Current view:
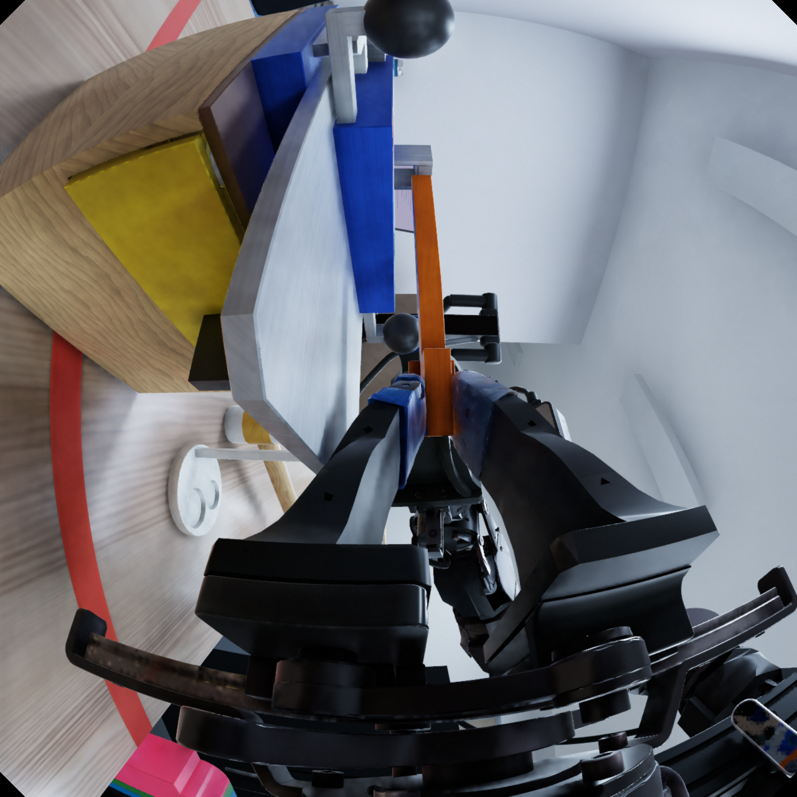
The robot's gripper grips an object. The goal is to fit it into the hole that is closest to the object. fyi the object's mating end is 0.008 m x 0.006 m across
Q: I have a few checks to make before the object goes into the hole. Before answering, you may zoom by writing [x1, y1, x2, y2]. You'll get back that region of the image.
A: [370, 150, 480, 260]
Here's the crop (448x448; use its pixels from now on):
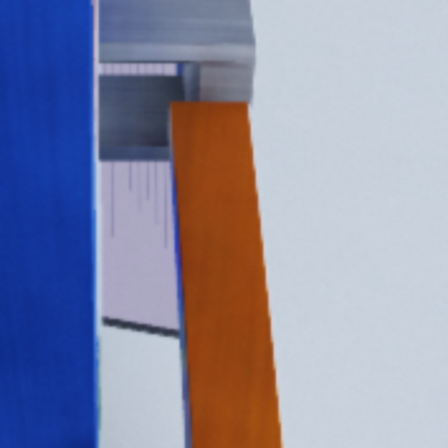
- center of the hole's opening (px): (136, 103)
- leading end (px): (208, 114)
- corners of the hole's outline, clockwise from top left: (80, 65), (192, 66), (189, 140), (81, 139)
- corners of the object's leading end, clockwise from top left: (169, 99), (249, 99), (245, 129), (168, 129)
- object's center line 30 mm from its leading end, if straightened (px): (222, 301)
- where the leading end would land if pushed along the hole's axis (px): (206, 96)
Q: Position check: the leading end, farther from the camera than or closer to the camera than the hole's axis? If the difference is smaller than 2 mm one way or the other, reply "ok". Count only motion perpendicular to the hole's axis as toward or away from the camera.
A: ok
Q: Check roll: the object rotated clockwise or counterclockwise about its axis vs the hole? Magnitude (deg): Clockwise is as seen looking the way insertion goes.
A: 0°
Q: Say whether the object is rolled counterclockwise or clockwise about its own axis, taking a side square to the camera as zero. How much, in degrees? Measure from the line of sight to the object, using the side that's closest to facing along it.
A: clockwise, 5°
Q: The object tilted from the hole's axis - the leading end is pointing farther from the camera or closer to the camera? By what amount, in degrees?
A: closer, 16°
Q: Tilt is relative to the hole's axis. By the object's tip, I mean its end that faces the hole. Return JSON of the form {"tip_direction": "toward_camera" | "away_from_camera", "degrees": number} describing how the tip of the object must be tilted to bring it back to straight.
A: {"tip_direction": "away_from_camera", "degrees": 16}
